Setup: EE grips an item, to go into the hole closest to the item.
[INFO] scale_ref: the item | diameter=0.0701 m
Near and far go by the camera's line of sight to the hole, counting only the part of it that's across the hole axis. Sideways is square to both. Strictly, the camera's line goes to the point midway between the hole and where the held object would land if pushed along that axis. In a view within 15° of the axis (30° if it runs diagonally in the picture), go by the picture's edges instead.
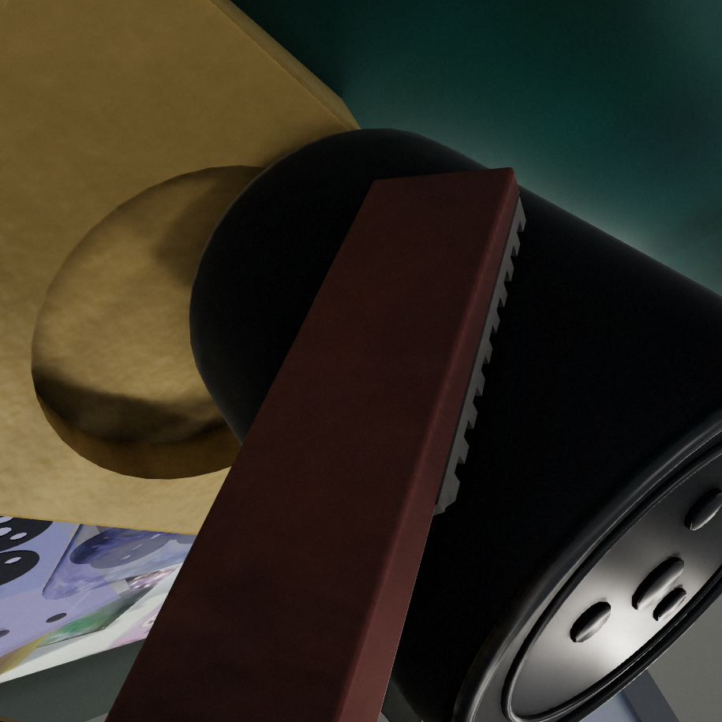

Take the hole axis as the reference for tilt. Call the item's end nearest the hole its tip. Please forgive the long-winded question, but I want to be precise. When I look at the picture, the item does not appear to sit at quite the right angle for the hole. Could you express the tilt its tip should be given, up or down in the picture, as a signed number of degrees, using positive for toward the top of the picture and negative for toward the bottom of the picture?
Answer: -3°
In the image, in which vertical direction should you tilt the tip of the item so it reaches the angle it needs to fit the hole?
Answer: Down
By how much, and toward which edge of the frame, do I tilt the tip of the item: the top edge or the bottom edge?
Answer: 3° toward the bottom edge
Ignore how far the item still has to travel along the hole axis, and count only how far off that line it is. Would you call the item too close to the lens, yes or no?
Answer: No
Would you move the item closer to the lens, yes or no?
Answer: Yes
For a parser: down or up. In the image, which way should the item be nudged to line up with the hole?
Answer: down
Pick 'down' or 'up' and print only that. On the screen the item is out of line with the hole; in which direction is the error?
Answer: up
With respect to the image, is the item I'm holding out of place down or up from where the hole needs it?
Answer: up
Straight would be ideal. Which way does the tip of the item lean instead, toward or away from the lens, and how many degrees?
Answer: Away from the lens, 2°
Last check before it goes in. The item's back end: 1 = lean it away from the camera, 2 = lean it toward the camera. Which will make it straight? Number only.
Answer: 1
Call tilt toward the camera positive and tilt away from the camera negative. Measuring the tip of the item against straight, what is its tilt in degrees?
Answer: -2°
